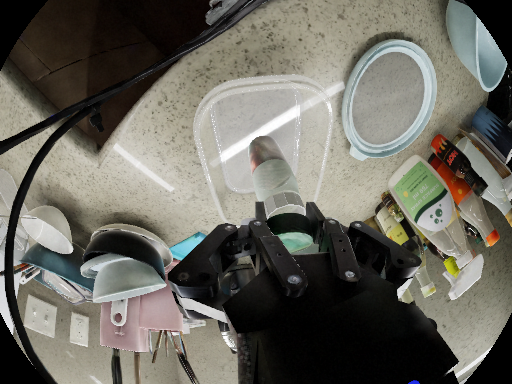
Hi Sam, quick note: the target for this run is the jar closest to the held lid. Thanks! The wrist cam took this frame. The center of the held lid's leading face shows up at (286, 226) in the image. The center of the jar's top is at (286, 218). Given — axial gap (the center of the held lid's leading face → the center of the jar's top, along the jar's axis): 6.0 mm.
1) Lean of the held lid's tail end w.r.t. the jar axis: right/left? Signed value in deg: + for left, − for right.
9
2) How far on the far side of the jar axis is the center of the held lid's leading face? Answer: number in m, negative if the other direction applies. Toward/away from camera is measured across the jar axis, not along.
0.0029
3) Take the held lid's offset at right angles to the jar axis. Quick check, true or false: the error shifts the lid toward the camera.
False
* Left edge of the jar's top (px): (266, 224)
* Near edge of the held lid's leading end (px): (281, 212)
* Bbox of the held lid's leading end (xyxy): [262, 212, 310, 237]
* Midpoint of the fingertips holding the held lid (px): (284, 210)
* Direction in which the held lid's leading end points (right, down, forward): [-0.01, -0.76, 0.65]
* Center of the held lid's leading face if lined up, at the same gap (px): (288, 223)
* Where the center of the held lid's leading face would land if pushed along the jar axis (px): (284, 220)
